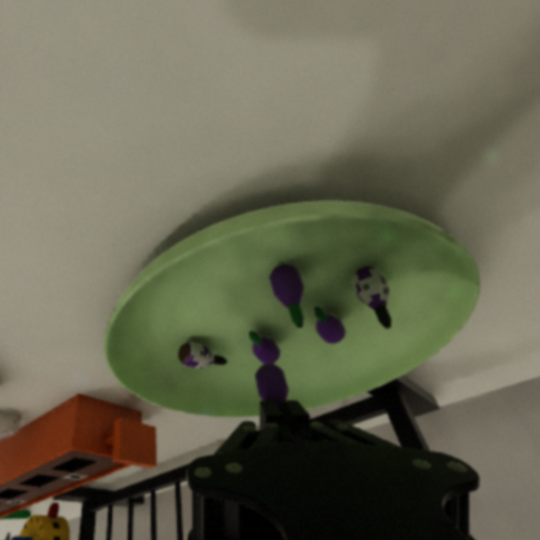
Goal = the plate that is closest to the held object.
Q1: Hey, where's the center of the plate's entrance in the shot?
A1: (284, 350)
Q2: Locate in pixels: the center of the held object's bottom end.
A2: (267, 369)
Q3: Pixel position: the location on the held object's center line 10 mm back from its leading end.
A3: (271, 386)
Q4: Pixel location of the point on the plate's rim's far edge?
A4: (297, 410)
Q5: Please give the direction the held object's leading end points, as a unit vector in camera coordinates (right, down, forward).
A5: [-0.05, -0.65, 0.76]
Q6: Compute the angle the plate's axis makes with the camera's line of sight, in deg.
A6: 62.8
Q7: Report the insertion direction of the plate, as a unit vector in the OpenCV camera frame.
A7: [-0.08, -0.73, 0.68]
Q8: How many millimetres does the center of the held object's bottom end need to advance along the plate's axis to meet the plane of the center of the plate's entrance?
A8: 10 mm
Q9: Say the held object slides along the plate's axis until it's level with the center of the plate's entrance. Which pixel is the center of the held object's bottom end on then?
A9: (263, 351)
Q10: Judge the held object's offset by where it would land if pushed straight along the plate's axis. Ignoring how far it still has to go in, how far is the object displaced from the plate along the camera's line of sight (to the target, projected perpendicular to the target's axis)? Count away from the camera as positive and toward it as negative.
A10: -3 mm
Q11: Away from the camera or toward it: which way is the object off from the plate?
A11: toward
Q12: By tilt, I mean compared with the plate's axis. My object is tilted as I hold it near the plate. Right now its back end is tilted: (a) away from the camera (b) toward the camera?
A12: b
